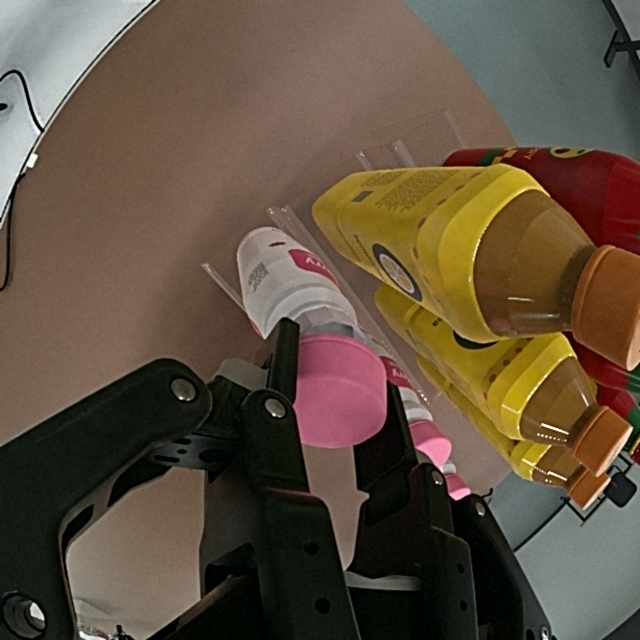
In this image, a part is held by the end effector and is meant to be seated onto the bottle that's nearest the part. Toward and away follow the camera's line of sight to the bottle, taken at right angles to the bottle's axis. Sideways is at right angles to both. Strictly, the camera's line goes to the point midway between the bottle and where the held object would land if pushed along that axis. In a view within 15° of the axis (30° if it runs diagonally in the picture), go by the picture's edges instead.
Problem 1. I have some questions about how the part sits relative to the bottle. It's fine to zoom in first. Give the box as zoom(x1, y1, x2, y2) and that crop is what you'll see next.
zoom(200, 250, 420, 470)
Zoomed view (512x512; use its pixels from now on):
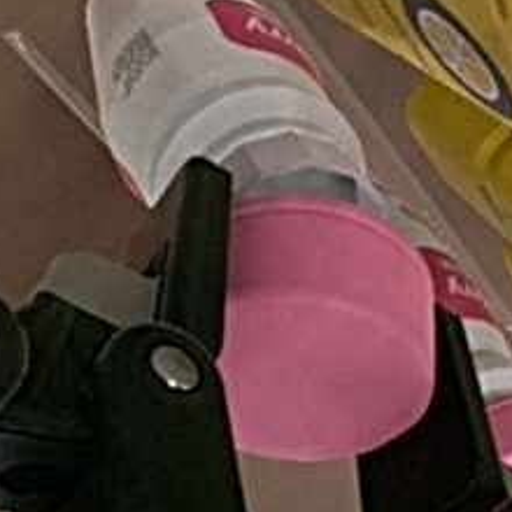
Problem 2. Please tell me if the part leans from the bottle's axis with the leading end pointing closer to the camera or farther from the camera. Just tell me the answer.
Closer
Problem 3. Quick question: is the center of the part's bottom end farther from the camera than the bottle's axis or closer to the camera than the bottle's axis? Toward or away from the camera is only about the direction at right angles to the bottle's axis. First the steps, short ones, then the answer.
Leading end at [301, 290], bottle at [299, 252]
Gap along the axis ≈ 11.4 mm
Pushed straight on, it lands at [280, 254]
Its miss has a component of 8.1 px closer to the camera
Scale that way ≈ 4.96 px/mm
Offset = 8.1 / 4.96 = 1.6 mm
Answer: Closer
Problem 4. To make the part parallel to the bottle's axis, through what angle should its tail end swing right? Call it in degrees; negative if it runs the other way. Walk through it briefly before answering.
Leading end at [301, 290]
10 mm back along its center line: [295, 340]
If it were straight, that would be at [323, 327]
The difference has a component of 30.6 px left
At about 7.03 px/mm, that's 30.6 / 7.03 = 4.4 mm
Its tail end leans asin(4.4 / 10) = 26° that way, so its leading end points right
Answer: 26
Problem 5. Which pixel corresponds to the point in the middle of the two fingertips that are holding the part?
[296, 284]
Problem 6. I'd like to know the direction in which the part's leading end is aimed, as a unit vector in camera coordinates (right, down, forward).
[0.11, -0.60, 0.79]
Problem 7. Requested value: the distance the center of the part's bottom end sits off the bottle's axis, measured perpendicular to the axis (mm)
3.2
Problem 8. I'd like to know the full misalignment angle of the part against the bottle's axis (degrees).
26
